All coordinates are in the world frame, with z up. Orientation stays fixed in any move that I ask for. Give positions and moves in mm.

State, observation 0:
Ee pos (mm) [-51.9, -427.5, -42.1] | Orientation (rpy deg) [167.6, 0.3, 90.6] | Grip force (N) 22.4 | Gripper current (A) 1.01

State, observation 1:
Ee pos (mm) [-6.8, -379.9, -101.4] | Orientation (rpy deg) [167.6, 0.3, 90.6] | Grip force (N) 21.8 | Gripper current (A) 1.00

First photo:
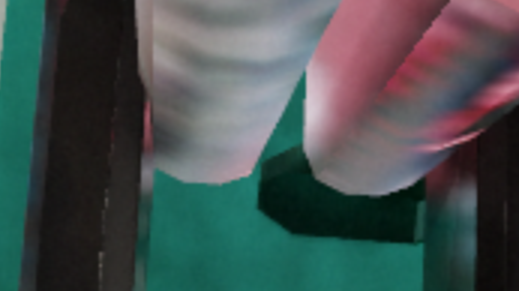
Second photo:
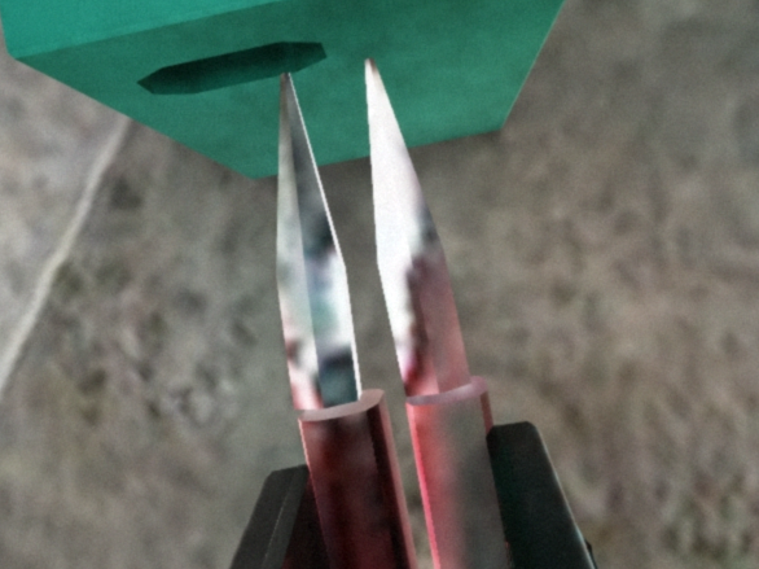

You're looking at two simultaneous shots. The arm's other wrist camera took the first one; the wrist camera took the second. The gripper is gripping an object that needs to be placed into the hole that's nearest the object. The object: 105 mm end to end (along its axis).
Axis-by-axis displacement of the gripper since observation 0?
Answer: [45.1, 47.6, -59.3]
